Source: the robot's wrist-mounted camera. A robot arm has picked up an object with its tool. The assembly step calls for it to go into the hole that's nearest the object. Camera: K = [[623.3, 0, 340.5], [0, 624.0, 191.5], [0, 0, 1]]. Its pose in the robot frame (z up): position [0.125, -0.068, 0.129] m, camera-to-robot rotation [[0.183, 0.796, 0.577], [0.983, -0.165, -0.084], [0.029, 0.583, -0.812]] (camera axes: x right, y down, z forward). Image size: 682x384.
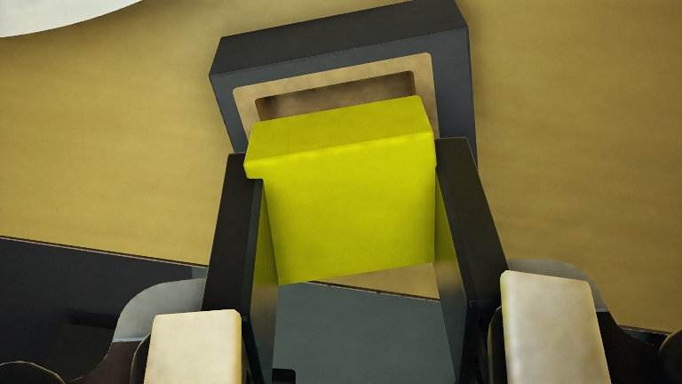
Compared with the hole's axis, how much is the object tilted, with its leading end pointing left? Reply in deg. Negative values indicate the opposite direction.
0
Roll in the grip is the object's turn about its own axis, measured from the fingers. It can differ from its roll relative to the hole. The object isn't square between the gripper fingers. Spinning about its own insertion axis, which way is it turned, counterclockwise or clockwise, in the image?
counterclockwise
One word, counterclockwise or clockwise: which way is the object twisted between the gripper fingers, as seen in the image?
counterclockwise
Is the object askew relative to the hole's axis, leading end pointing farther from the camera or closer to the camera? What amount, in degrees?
Farther, 6°
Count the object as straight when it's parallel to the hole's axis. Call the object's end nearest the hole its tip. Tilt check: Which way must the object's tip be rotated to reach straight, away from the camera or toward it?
The tip must be rotated 6° toward the camera.
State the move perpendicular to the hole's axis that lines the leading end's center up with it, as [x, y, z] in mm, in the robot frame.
[0.5, -0.2, 0.0]
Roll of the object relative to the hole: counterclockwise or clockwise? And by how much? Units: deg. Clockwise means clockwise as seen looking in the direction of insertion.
Clockwise, 1°
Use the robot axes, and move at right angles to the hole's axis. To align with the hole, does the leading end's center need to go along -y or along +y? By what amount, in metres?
-y, 0.0002 m
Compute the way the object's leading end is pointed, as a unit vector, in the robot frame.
[0.10, -0.01, -0.99]
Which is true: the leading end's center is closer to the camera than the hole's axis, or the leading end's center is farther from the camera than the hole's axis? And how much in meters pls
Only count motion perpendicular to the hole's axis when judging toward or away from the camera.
Closer, 0.0005 m
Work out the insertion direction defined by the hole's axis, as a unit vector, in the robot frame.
[0.00, 0.00, -1.00]
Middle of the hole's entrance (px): [344, 141]
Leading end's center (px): [346, 168]
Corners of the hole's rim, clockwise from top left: [253, 99], [413, 69], [427, 179], [285, 203]
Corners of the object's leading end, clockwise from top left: [252, 121], [419, 93], [433, 211], [282, 235]
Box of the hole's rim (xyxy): [253, 69, 427, 203]
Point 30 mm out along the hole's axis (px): [350, 231]
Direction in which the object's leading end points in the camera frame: [-0.02, -0.50, 0.87]
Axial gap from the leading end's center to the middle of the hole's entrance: 0.0112 m
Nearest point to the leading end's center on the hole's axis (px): [346, 171]
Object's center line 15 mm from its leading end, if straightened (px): [349, 215]
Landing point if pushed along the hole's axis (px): [344, 139]
